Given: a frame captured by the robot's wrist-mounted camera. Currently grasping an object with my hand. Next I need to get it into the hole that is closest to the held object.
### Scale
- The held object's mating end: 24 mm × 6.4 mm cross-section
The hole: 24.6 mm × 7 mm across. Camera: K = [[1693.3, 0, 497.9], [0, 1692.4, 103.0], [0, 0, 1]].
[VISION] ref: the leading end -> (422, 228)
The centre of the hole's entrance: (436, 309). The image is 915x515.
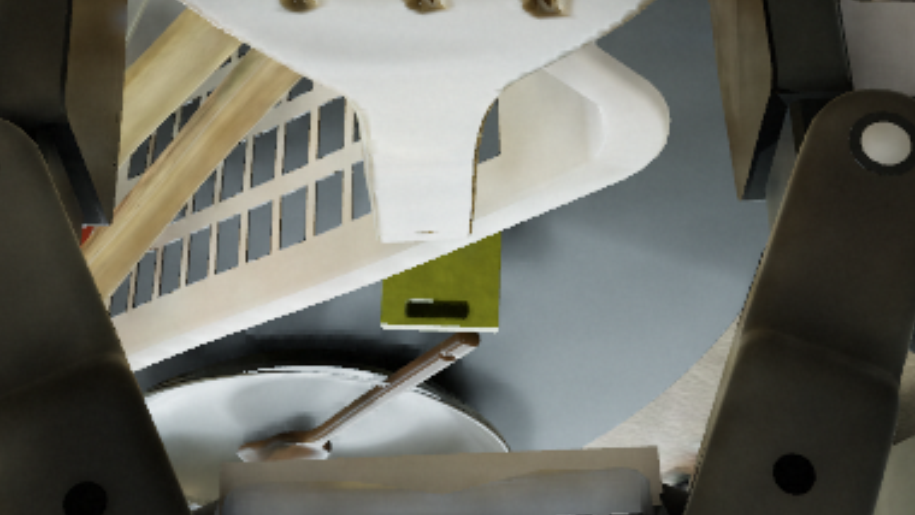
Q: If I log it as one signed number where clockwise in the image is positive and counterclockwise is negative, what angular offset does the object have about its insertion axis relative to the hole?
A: -5°
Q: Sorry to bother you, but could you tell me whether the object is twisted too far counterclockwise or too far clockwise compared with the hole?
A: Counterclockwise
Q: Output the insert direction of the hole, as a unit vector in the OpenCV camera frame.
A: [-0.02, 0.18, 0.98]
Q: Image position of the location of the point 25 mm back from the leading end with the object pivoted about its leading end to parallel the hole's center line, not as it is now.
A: (419, 217)
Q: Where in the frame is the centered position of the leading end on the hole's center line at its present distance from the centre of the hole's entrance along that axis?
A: (419, 253)
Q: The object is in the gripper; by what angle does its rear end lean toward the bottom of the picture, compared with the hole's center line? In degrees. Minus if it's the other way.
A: -1
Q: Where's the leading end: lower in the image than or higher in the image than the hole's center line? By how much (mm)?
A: 6.1 mm higher
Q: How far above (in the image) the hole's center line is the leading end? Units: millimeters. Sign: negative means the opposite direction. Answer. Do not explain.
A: 6.1
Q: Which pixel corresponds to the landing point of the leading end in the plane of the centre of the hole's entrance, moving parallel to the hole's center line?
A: (438, 292)
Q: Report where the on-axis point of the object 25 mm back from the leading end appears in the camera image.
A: (423, 215)
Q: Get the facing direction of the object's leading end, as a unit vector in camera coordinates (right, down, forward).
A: [-0.05, 0.19, 0.98]
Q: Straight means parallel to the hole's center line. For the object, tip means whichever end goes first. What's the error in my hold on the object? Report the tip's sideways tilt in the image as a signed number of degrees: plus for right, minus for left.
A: -2°
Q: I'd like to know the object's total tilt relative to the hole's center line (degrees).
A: 2
